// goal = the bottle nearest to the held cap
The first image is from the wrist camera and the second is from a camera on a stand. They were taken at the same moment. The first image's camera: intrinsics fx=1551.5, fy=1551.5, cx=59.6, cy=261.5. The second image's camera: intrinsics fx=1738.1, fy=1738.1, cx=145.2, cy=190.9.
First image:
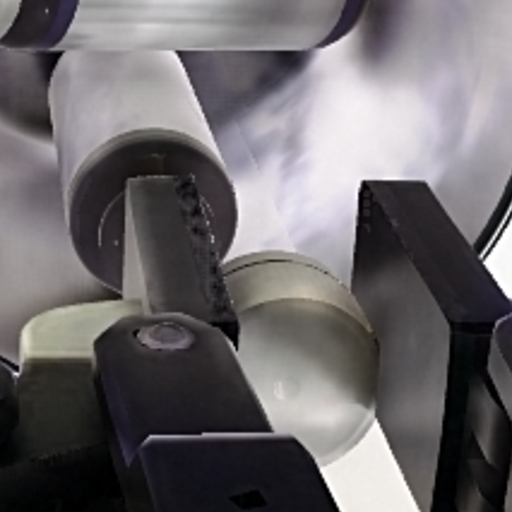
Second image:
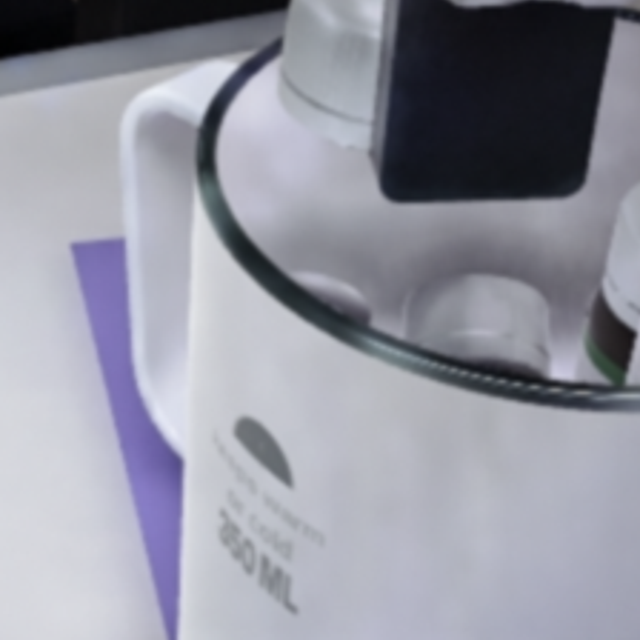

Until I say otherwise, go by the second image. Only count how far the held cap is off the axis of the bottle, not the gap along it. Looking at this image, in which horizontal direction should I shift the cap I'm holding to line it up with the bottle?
To the left.
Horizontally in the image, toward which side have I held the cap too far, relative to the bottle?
The right.
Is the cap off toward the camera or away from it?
toward
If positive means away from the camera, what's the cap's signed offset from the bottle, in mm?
-7 mm
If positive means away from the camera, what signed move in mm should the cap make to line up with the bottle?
+7 mm
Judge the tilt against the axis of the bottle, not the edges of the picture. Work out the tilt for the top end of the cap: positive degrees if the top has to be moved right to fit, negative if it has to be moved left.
-4°
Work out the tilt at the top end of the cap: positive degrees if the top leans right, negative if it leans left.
+4°
